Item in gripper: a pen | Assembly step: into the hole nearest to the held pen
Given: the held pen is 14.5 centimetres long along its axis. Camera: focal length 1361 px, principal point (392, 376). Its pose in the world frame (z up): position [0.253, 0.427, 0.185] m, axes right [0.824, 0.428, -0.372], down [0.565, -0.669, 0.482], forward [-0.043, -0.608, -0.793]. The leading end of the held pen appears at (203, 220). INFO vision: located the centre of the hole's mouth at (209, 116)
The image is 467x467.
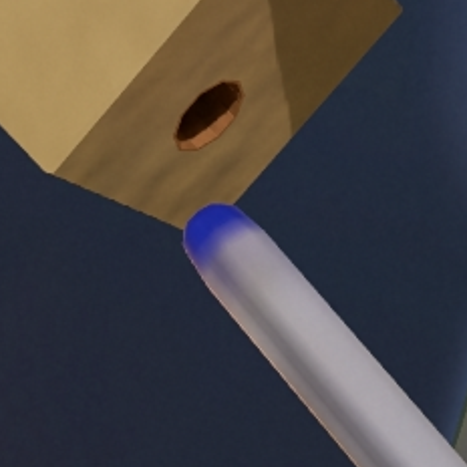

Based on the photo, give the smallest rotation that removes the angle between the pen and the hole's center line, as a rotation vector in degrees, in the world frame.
[-1, 2, 3]
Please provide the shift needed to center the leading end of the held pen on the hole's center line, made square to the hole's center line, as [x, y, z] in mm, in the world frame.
[1.7, 6.7, -5.7]
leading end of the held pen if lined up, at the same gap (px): (260, 166)
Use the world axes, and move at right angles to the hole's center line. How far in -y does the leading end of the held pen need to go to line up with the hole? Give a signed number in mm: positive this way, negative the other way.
-6.7
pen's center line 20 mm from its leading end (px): (312, 349)
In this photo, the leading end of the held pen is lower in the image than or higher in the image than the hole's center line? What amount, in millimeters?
8.9 mm lower
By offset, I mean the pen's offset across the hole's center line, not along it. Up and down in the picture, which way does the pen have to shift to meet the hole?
Up
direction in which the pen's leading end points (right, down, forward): [-0.63, -0.73, 0.27]
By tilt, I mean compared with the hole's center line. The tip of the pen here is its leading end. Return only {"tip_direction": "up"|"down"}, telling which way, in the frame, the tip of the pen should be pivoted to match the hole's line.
{"tip_direction": "down"}
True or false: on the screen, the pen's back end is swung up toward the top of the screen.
False
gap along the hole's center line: 9.0 mm
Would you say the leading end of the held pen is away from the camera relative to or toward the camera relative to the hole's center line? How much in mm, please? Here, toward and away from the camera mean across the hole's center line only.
0.5 mm toward
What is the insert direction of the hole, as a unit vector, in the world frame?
[-0.96, 0.00, -0.29]
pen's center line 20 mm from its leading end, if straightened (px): (321, 340)
